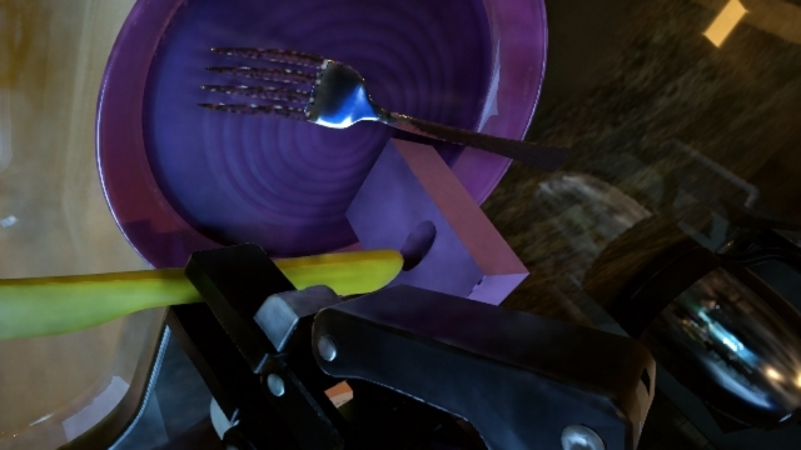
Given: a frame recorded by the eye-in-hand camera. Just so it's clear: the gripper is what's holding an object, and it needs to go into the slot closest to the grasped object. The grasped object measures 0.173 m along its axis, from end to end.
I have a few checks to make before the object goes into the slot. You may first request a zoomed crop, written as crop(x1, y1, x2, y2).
crop(220, 130, 480, 390)
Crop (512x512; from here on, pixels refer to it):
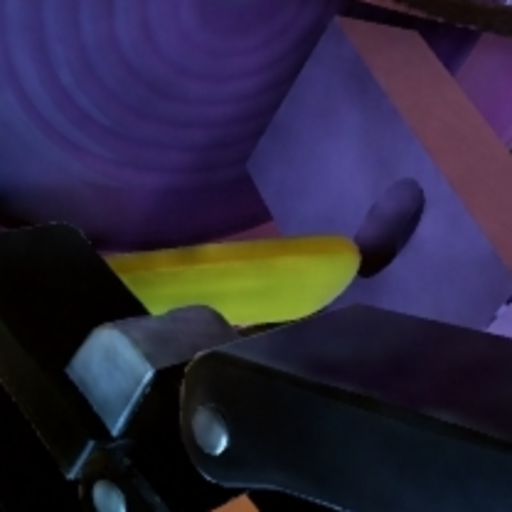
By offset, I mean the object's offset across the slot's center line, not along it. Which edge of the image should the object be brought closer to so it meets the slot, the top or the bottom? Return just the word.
top
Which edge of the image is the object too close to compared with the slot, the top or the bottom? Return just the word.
bottom
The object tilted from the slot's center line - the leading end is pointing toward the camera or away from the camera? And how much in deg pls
away, 6°
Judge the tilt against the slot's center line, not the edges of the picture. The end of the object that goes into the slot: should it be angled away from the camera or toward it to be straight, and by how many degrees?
Toward the camera, 6°
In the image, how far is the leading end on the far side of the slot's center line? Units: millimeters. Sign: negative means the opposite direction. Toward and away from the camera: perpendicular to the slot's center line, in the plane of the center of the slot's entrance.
+1.8
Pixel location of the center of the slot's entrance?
[385, 228]
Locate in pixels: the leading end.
[346, 275]
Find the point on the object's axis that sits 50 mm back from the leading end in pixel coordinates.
[140, 290]
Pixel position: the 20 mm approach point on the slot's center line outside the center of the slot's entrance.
[312, 229]
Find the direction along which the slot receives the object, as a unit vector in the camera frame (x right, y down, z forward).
[0.75, 0.03, 0.66]
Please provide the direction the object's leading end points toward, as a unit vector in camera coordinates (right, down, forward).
[0.68, 0.02, 0.73]
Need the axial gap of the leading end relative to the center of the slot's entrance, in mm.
9.7 mm
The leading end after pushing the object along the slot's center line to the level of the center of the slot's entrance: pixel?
[381, 273]
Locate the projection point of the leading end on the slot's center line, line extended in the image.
[351, 228]
